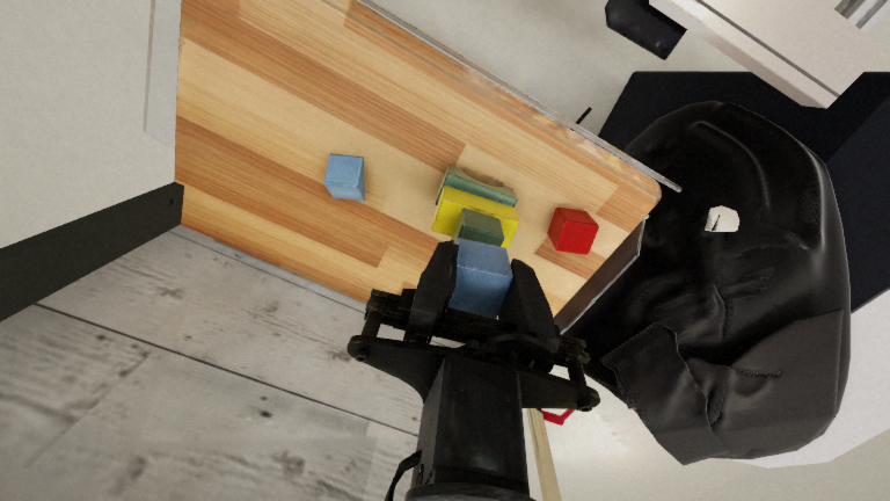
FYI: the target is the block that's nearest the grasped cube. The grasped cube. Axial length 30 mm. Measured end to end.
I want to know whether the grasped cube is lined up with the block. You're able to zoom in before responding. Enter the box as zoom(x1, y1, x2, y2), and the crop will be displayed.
zoom(380, 180, 530, 330)
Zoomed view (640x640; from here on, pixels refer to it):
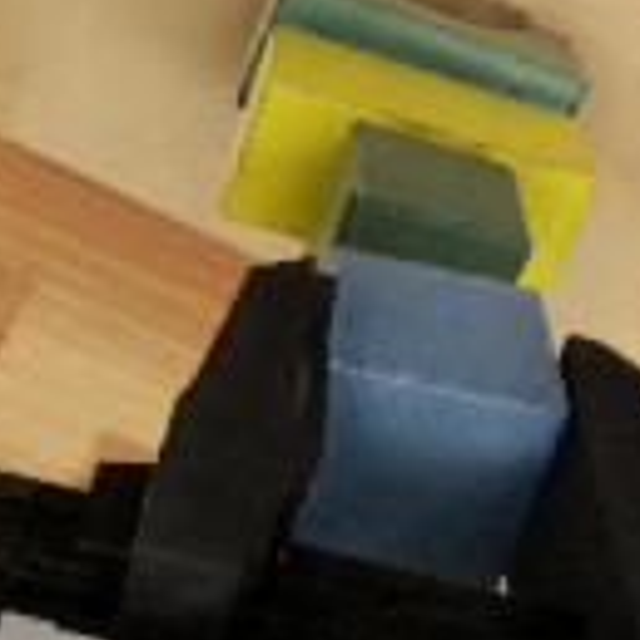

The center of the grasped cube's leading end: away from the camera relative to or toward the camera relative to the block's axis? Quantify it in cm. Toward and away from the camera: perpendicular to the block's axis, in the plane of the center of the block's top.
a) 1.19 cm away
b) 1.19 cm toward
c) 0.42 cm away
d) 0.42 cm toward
d

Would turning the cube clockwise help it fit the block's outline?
Yes.

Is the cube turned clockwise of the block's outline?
No.
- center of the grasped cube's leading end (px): (409, 354)
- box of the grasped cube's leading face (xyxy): [284, 241, 543, 458]
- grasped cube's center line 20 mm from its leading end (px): (414, 435)
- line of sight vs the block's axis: 29.3°
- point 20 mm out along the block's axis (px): (416, 366)
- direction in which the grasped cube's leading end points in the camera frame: [0.06, -0.48, 0.88]
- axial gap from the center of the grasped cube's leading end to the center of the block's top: 2.33 cm
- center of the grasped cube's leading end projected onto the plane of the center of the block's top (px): (404, 274)
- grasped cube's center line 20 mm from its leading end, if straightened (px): (415, 437)
